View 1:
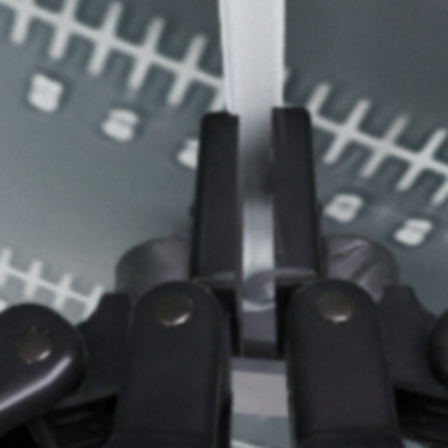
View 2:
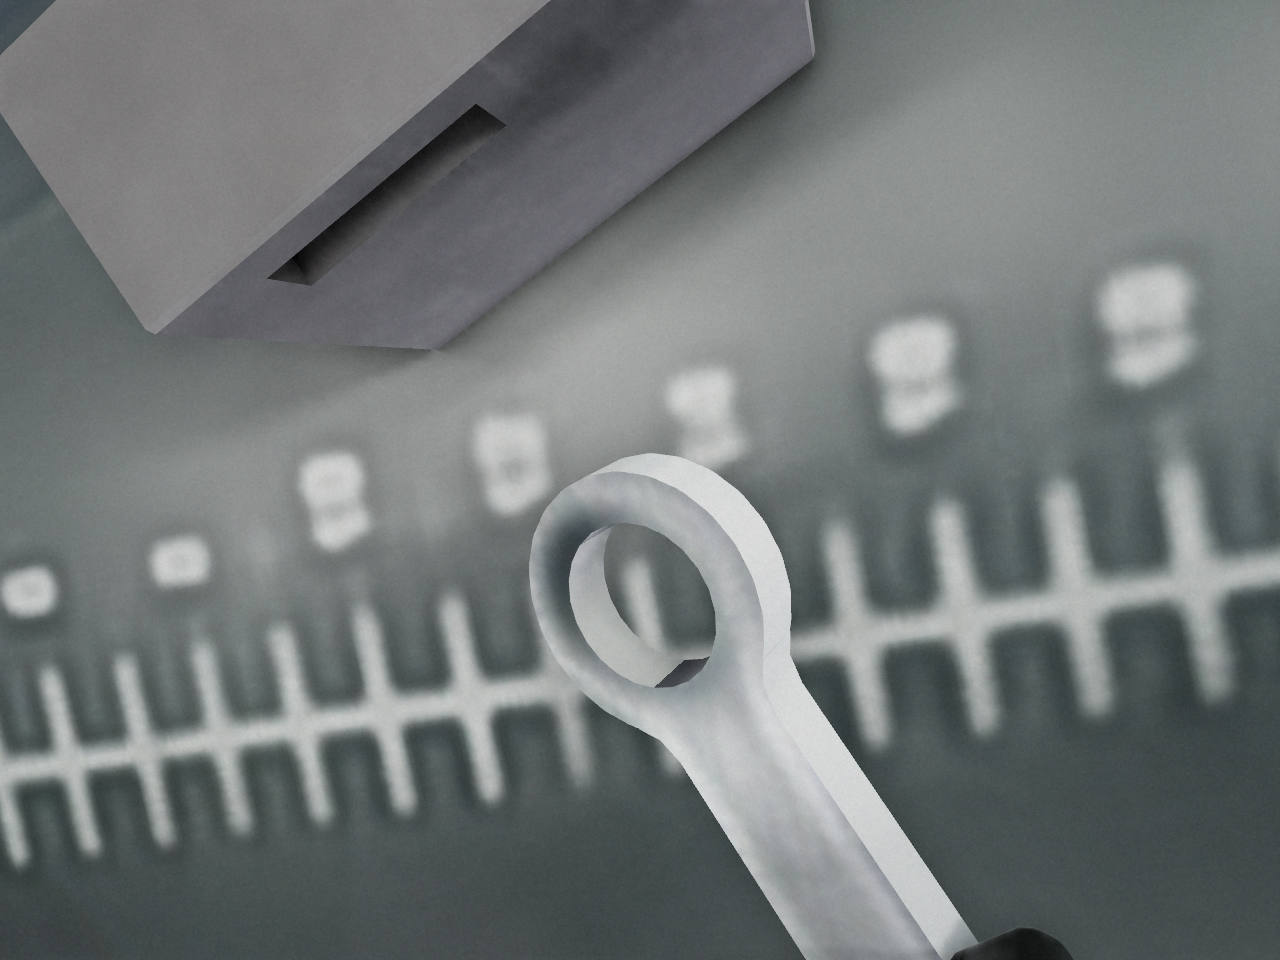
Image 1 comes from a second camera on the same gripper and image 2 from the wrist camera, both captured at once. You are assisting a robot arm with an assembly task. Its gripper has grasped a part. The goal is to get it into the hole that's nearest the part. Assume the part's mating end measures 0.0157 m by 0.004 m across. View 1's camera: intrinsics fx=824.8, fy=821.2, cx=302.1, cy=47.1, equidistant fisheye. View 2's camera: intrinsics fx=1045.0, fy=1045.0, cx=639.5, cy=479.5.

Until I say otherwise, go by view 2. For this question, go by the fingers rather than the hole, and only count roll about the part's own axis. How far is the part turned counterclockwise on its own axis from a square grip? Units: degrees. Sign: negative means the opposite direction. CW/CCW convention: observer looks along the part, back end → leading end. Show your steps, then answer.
Across its leading end, its midline runs from (537, 512) to (632, 441)
Square in the fingers, that would run from (528, 517) to (640, 438)
So it's rolled about 14° counterclockwise
=> +14

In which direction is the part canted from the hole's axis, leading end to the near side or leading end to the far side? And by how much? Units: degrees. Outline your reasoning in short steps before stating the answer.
Leading end at (583, 478)
30 mm back along its center line: (861, 902)
If it were straight, that would be at (867, 894)
The difference has a component of 3.1 px to the near side
At about 7.04 px/mm, that's 3.1 / 7.04 = 0.4 mm
Its back end leans asin(0.4 / 30) = 1° that way, so its leading end points to the far side
=> 1° to the far side

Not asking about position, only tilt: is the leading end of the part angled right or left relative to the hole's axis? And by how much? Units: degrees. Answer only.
1° right

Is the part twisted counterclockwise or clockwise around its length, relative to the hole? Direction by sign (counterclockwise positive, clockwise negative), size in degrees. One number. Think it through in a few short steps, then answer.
Across its leading end, its midline runs from (537, 512) to (632, 441)
Matched to the hole, that would run from (525, 518) to (643, 437)
So it's rolled about 21° counterclockwise
=> +21

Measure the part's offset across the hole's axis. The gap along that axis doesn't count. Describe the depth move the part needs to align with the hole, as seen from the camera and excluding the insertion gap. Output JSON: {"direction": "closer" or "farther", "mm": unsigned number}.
{"direction": "farther", "mm": 2.7}

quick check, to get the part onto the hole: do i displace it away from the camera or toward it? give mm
away from the camera, 2.7 mm
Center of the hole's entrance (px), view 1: (269, 350)
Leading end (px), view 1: (260, 302)
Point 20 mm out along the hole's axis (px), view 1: (266, 299)
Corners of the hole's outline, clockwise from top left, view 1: (235, 338), (306, 344), (304, 362), (231, 356)
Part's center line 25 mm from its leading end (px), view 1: (257, 226)
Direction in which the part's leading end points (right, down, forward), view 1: [-0.01, 0.82, 0.57]
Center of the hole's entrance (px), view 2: (387, 201)
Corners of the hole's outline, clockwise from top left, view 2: (266, 278), (475, 103), (506, 125), (311, 285)
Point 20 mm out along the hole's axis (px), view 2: (564, 459)
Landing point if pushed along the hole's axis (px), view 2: (381, 184)
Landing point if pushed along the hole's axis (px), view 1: (263, 358)

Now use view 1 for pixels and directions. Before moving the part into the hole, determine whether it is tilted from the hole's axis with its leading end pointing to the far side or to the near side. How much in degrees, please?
1° to the far side

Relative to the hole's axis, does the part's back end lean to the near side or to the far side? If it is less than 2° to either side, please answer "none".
none

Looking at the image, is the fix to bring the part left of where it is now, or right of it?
The fix is to bring it right.
